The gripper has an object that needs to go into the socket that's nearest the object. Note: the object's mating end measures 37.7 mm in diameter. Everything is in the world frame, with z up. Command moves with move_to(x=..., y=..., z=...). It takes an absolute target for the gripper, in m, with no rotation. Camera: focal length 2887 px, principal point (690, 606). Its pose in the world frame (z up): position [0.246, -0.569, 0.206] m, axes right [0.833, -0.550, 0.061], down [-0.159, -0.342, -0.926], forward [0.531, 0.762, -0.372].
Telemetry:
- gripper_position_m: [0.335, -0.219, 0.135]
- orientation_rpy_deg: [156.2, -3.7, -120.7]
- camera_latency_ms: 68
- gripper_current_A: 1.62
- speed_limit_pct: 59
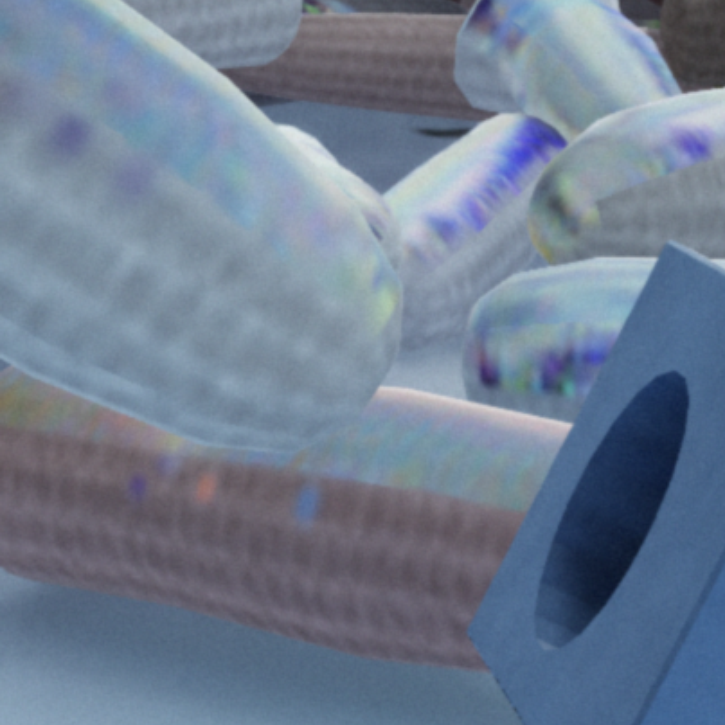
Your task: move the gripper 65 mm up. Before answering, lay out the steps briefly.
Now at [0.335, -0.219, 0.135]
Move by [0.000, 0.000, 0.065]
x: 0.335 + 0.000 = 0.335
y: -0.219 + 0.000 = -0.219
z: 0.135 + 0.065 = 0.200
So: move_to(x=0.335, y=-0.219, z=0.200)
